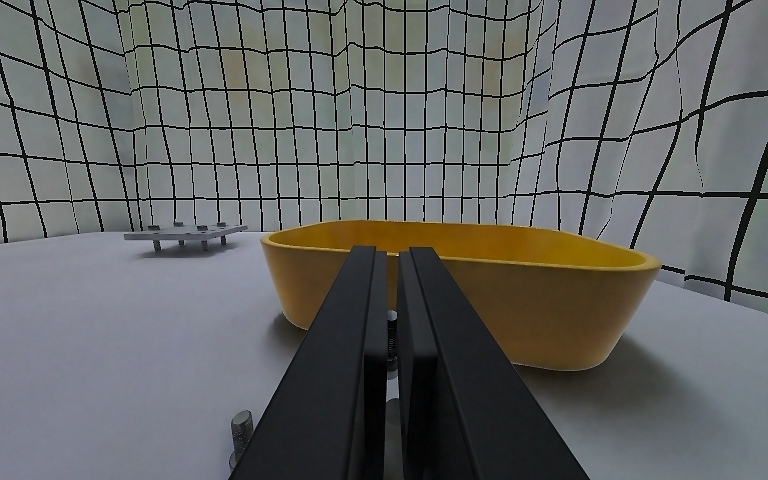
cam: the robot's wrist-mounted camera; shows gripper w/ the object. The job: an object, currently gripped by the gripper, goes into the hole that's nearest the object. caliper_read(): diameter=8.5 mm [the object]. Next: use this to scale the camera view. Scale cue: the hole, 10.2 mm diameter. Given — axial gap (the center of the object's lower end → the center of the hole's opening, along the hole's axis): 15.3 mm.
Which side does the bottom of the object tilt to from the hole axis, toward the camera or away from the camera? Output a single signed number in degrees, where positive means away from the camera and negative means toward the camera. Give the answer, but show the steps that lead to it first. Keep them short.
If it were straight, the object would be seen about 49° from end-on
It's seen about 30° from end-on
Its tail end leans 49 - 30 = 19° toward the camera, so its bottom points away from the camera
Answer: 19
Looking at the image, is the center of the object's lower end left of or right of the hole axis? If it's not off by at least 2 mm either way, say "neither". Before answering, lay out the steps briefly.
Bottom at (388, 367), hole at (397, 411)
Gap along the axis ≈ 15.3 mm
Pushed straight in, it lands at (387, 405)
Its miss has a component of 9.8 px left
Scale that way ≈ 2.86 px/mm
Offset = 9.8 / 2.86 = 3.4 mm
Answer: Left
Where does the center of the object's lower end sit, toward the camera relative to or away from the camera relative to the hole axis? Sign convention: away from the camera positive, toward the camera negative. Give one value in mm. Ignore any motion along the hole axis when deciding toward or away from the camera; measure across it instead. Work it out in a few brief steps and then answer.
Bottom at (388, 367), hole at (397, 411)
Gap along the axis ≈ 15.3 mm
Pushed straight in, it lands at (387, 405)
Its miss has a component of 5.5 px away from the camera
Scale that way ≈ 2.66 px/mm
Offset = 5.5 / 2.66 = 2.1 mm
Answer: 2.1
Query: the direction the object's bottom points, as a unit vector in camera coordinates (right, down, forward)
[-0.02, 0.86, 0.51]
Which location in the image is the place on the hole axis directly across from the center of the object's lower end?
(398, 372)
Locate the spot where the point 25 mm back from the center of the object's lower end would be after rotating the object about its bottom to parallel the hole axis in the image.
(390, 299)
